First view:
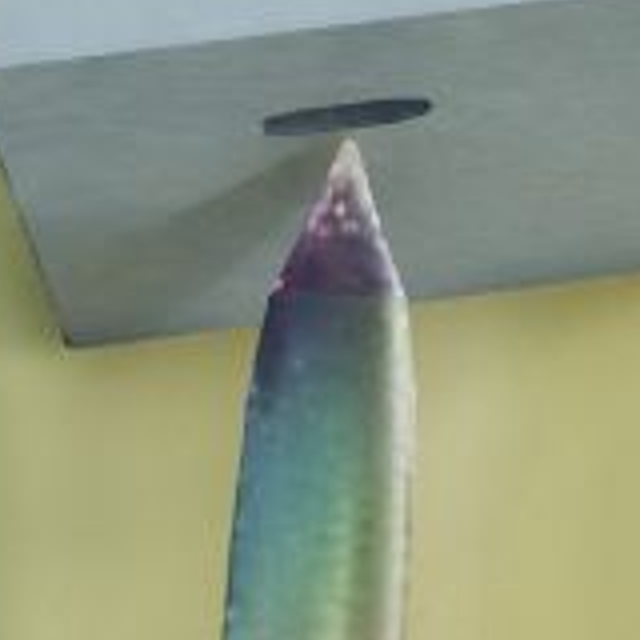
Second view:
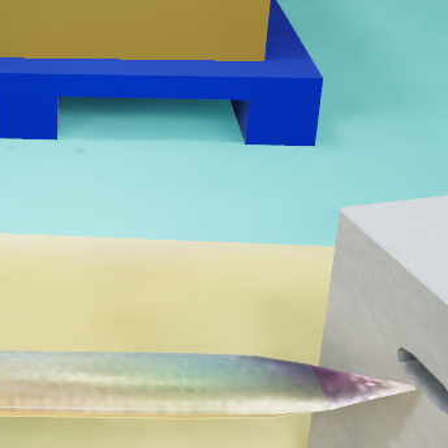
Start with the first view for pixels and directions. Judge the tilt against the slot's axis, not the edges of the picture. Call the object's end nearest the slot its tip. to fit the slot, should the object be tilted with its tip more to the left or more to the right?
left
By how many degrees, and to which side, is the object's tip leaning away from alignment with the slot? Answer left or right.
13 degrees, right
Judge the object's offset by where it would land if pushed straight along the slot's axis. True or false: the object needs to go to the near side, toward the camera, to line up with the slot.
True
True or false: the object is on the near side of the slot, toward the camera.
False
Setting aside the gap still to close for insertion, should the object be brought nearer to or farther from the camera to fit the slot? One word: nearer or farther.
nearer
